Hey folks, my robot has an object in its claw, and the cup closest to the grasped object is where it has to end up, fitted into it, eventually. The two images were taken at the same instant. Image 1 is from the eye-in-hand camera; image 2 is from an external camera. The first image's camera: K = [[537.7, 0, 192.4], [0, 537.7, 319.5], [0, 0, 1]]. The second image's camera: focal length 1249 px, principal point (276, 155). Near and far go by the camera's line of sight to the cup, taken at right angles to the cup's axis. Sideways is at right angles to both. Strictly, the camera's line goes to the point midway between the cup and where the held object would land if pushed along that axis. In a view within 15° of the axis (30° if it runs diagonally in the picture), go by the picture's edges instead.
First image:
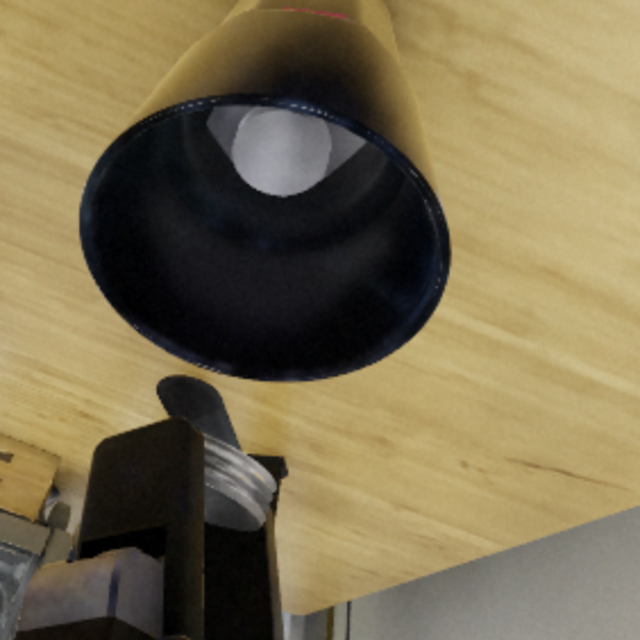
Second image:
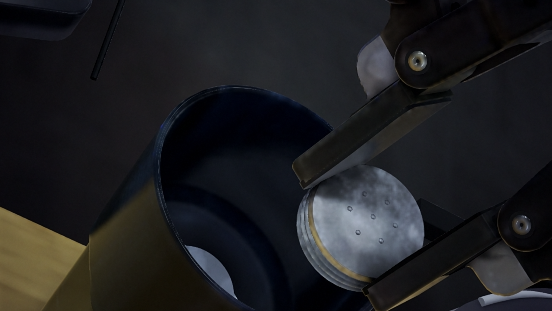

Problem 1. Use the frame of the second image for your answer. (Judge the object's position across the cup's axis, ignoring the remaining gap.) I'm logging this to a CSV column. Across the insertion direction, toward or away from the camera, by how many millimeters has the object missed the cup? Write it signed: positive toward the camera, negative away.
19.3
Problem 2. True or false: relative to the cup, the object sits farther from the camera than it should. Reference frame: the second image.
False
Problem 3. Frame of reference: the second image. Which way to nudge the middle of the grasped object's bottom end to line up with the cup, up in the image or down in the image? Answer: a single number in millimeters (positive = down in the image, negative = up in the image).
-18.8
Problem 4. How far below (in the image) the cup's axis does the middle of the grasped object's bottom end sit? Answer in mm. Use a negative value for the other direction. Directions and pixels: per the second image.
18.8
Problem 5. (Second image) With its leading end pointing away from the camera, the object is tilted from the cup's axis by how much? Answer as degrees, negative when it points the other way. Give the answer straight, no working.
13.3
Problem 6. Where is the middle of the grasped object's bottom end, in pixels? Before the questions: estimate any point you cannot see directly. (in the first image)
(207, 460)
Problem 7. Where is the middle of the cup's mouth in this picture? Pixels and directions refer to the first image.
(249, 273)
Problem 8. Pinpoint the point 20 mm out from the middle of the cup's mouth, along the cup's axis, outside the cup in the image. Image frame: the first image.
(232, 345)
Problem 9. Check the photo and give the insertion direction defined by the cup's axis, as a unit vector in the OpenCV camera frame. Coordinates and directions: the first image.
[0.23, -0.73, 0.64]
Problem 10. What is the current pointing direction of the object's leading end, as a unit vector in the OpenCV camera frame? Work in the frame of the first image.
[0.40, -0.77, 0.49]
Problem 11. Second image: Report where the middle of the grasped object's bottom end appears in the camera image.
(353, 233)
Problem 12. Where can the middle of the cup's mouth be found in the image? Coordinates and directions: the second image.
(279, 201)
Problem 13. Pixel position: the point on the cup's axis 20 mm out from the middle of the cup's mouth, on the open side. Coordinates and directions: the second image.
(319, 164)
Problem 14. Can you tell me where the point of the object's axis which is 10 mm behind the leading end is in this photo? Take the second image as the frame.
(371, 217)
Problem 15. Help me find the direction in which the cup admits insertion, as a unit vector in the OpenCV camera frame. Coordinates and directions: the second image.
[-0.52, 0.51, 0.68]
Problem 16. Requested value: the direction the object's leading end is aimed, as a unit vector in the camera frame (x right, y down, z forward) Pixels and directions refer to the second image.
[-0.37, 0.42, 0.83]
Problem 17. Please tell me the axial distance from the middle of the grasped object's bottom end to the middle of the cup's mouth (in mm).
30.7 mm
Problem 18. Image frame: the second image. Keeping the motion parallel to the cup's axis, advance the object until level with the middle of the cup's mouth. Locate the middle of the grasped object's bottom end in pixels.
(287, 288)
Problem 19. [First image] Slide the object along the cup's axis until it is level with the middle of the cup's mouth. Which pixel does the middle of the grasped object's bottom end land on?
(233, 350)
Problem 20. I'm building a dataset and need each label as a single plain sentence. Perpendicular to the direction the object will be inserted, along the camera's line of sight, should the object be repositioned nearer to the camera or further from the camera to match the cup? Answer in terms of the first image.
It should be repositioned nearer to the camera.
